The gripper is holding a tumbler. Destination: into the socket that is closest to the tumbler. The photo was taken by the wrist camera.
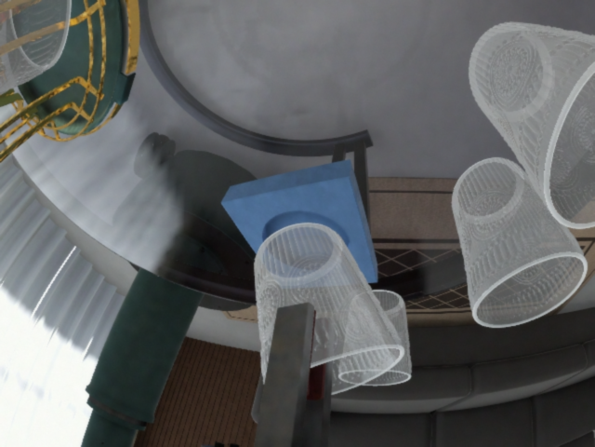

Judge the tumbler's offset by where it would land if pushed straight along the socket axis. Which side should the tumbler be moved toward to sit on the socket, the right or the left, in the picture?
right

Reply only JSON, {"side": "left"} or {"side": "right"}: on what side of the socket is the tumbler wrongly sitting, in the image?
{"side": "left"}

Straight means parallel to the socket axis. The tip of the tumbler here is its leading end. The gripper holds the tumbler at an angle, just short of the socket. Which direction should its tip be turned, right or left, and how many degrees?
Right, 22 degrees

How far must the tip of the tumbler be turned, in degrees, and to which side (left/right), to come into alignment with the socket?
22 degrees, right

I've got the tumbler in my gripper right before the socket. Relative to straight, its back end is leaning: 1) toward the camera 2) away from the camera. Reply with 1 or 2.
1

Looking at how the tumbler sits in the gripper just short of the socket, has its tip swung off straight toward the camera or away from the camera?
Its tip has swung 8° away from the camera.

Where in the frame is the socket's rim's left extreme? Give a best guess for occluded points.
(262, 234)

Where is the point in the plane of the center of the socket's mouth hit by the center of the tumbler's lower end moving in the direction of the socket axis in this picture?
(303, 234)

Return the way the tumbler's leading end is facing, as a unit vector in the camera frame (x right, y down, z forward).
[-0.22, -0.63, 0.74]

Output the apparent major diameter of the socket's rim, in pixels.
89

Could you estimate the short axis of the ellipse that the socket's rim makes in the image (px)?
58

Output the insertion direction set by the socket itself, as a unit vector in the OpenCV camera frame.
[0.17, -0.70, 0.69]

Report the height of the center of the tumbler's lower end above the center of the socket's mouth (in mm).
20.5

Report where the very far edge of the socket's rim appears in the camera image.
(299, 268)

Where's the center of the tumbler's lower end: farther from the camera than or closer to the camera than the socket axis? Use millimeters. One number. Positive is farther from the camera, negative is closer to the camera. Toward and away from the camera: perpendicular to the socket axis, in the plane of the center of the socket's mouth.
-10.9

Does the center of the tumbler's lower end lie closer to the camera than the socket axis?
yes

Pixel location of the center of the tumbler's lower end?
(298, 254)

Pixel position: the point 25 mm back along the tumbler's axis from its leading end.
(306, 280)

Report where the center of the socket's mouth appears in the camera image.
(305, 244)
